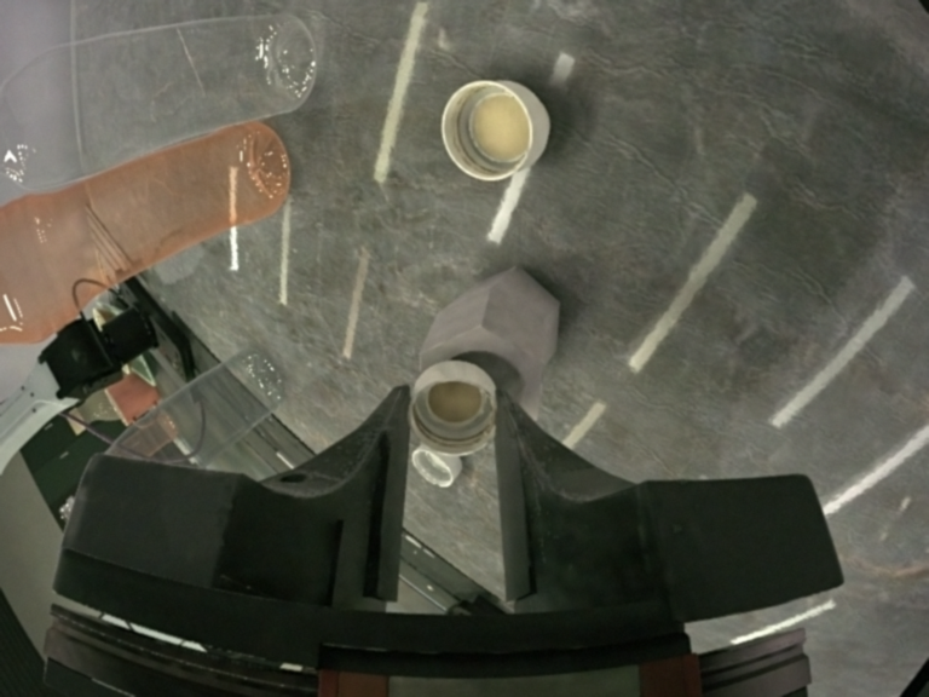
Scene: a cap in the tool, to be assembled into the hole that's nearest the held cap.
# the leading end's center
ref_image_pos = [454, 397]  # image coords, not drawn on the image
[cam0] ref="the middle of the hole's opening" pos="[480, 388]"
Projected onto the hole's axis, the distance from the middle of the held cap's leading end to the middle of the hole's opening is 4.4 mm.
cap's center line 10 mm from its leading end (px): [454, 412]
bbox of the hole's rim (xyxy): [437, 350, 524, 422]
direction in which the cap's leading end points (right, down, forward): [0.00, -0.40, 0.92]
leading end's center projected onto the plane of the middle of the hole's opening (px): [456, 390]
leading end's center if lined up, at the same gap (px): [478, 395]
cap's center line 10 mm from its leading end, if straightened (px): [449, 415]
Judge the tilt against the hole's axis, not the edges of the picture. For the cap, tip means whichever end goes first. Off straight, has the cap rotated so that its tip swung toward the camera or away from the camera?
Away from the camera
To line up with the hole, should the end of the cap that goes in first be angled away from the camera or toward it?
toward
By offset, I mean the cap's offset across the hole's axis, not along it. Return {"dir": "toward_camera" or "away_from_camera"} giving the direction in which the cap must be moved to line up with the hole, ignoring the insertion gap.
{"dir": "toward_camera"}
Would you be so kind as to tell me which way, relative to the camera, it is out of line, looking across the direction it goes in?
Away from the camera
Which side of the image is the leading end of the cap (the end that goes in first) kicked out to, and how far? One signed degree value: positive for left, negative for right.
7°
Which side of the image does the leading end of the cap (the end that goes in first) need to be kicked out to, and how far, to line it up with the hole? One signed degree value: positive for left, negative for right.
-7°
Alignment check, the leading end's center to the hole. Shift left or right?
right
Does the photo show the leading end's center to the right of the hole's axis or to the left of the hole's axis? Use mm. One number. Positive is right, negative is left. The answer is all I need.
-7.9
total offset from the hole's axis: 8.5 mm
